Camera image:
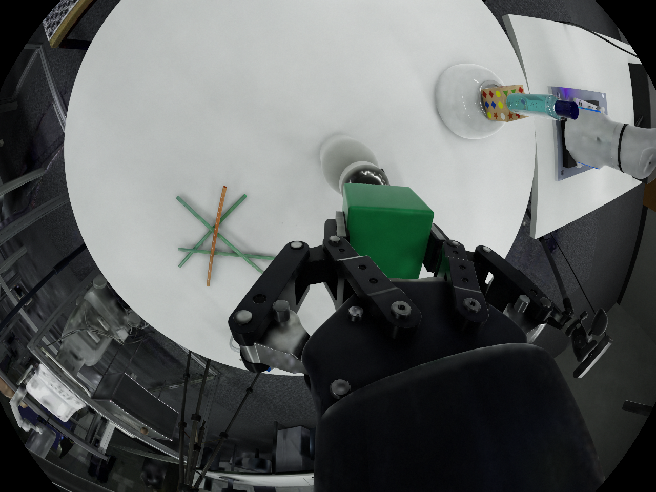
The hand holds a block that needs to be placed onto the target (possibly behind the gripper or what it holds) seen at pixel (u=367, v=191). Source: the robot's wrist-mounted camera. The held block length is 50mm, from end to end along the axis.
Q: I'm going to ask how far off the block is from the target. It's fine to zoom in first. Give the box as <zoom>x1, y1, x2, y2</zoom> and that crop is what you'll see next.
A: <zoom>310, 150, 440, 280</zoom>
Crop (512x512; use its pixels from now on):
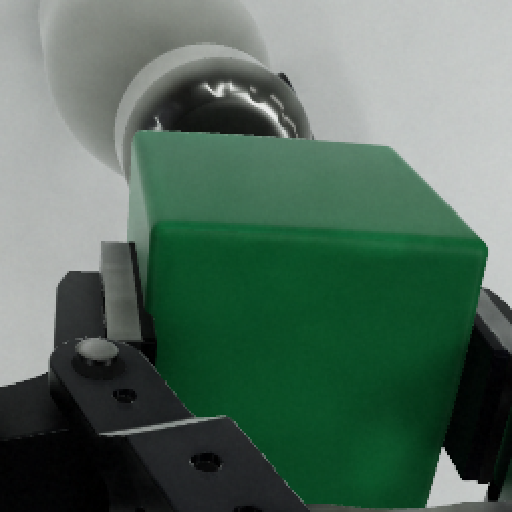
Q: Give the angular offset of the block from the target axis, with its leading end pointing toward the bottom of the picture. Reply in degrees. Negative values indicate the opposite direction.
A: -2
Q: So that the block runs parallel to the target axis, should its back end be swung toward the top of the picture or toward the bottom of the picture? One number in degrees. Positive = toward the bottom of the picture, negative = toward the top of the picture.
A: -2
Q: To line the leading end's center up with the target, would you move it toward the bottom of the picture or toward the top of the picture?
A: Up
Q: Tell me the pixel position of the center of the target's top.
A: (227, 163)
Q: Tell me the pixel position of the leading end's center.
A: (253, 259)
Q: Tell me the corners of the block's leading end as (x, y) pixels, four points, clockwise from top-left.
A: (132, 127), (393, 143), (354, 376), (118, 369)
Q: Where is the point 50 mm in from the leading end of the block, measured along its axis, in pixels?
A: (306, 393)
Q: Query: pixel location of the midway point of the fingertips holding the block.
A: (268, 294)
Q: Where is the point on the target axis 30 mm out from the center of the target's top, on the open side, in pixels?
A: (259, 208)
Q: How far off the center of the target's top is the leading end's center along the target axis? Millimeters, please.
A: 26.3 mm
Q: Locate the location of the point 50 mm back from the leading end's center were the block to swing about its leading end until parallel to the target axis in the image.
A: (325, 384)
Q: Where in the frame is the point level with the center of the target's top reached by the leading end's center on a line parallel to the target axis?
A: (226, 215)
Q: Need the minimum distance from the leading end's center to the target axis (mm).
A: 11.5 mm
